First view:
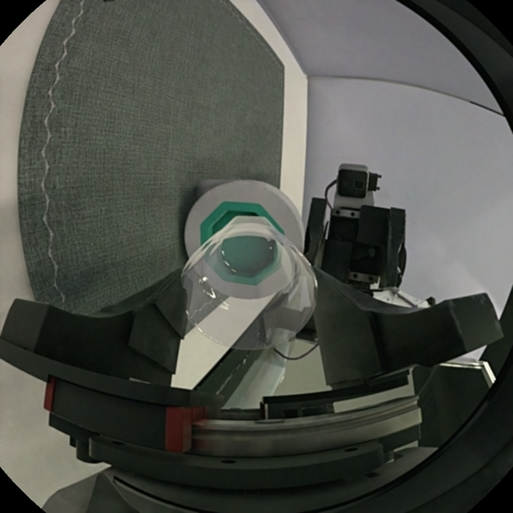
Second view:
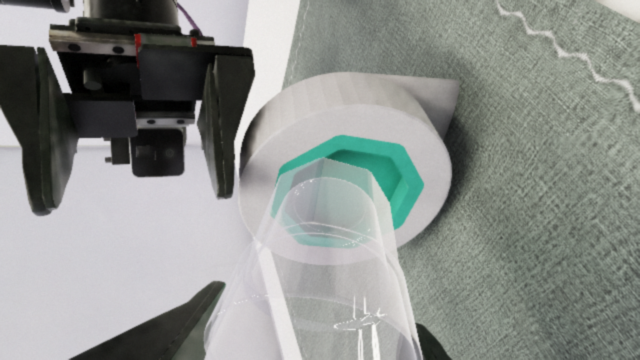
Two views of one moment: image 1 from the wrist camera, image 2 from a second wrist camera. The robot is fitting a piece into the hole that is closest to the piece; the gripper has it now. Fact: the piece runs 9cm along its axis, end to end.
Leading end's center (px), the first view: (249, 248)
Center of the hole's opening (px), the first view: (240, 245)
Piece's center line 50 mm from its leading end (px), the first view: (248, 271)
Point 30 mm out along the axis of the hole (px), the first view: (230, 256)
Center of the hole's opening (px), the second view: (346, 199)
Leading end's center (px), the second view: (329, 206)
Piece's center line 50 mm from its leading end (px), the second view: (320, 278)
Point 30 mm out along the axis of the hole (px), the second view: (356, 238)
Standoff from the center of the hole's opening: 7 mm
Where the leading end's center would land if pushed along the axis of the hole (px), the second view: (328, 197)
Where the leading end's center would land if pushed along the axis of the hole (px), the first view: (251, 246)
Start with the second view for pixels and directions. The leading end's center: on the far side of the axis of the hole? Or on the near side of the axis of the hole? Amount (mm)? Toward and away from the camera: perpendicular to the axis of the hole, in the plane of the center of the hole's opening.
Near side, 4 mm
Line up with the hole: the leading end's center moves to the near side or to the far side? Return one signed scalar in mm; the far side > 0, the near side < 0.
4
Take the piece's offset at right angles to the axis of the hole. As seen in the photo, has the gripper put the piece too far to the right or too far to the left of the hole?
It has put it too far to the left.
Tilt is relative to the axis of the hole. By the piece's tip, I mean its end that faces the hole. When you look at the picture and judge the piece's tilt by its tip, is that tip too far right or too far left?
The tip is too far right.
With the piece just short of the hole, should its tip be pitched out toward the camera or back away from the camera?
Out toward the camera
